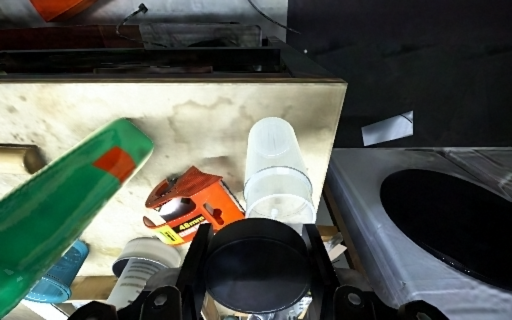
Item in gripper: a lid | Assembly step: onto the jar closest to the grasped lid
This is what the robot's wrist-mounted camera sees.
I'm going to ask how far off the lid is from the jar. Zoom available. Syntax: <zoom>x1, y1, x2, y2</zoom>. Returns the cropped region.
<zoom>160, 90, 390, 320</zoom>
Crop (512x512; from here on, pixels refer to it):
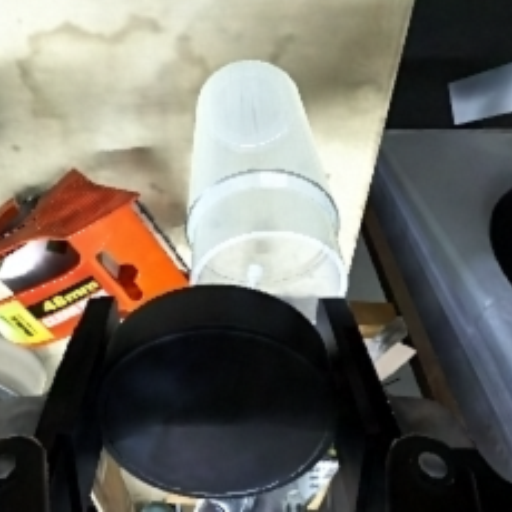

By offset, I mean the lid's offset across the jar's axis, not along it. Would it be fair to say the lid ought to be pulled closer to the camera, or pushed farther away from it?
pulled

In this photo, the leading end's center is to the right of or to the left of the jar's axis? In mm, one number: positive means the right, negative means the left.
-14

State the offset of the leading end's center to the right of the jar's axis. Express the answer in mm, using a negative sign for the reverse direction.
-14

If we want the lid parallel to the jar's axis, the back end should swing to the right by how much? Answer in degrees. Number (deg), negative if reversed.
-1

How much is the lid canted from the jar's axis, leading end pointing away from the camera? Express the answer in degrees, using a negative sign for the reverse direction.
11

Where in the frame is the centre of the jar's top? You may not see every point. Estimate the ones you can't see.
(268, 288)

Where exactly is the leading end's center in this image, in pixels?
(216, 374)

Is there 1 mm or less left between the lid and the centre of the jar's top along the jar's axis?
no

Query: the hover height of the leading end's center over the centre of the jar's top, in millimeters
21 mm

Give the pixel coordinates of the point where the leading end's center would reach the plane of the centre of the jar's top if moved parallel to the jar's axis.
(217, 299)

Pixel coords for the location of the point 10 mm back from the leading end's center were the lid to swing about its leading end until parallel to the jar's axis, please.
(216, 419)
